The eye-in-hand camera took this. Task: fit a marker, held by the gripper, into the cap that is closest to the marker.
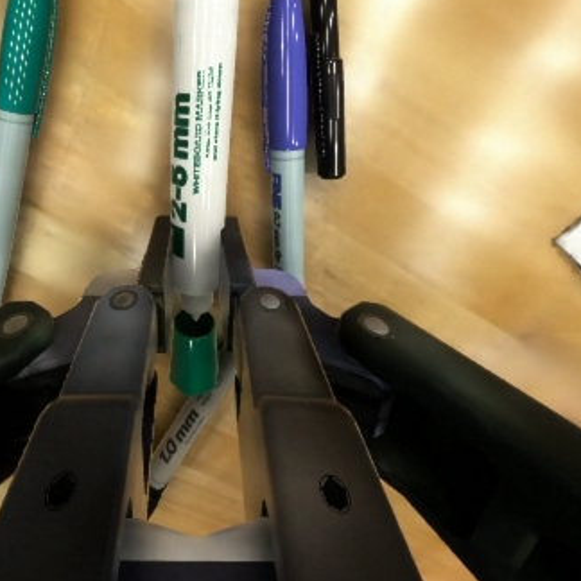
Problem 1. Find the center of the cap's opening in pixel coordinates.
[194, 322]
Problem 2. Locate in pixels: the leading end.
[195, 319]
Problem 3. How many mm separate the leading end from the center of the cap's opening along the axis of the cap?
3 mm
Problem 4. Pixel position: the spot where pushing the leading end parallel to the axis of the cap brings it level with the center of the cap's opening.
[195, 326]
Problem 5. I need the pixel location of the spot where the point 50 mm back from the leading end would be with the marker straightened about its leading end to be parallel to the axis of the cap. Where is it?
[199, 184]
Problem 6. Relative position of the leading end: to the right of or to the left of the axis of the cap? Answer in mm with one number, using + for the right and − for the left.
0
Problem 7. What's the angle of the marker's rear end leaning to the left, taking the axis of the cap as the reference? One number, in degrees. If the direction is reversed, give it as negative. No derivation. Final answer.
0
